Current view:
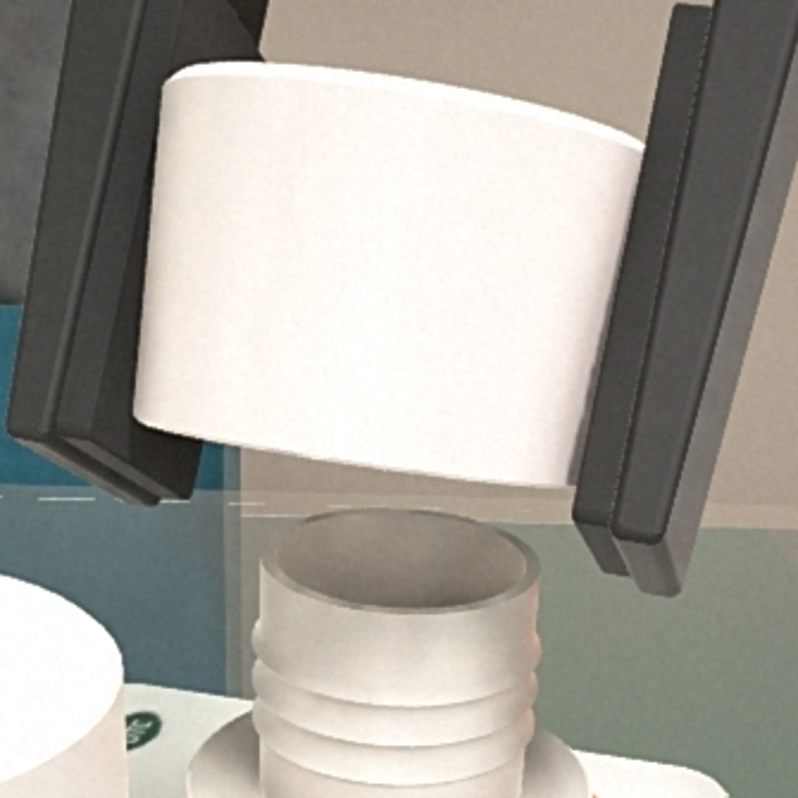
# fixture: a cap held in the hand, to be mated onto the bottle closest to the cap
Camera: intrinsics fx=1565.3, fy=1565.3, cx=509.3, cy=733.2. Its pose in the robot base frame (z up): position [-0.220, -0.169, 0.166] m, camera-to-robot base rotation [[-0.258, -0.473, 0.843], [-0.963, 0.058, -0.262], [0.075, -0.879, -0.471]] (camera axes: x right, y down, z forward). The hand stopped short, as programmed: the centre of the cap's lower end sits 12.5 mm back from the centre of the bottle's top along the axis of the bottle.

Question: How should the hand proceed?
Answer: Tilt the cap's back end 5 degrees to the left and 15 degrees toward the viewer, pivoting on its lower end. Move the cap 2.6 mm to the right and 7.7 mm away from the viewer. Then guide it straight on.
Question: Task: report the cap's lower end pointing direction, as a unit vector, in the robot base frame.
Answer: [-0.23, 0.14, -0.96]
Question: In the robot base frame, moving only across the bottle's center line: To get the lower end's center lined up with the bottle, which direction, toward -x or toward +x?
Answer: +x
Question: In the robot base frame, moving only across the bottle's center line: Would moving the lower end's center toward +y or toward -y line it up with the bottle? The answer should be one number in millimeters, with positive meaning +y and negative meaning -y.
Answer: -4.1
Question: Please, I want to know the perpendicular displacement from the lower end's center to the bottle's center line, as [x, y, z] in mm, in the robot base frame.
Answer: [7.0, -4.1, 0.0]
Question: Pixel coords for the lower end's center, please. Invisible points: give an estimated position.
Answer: (376, 451)
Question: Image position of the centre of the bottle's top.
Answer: (401, 556)
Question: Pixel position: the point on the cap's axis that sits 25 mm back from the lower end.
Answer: (415, 142)
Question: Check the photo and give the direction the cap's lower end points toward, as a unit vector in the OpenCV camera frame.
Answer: [-0.15, 0.96, 0.22]
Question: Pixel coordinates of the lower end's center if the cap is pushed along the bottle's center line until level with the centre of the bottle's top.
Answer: (371, 587)
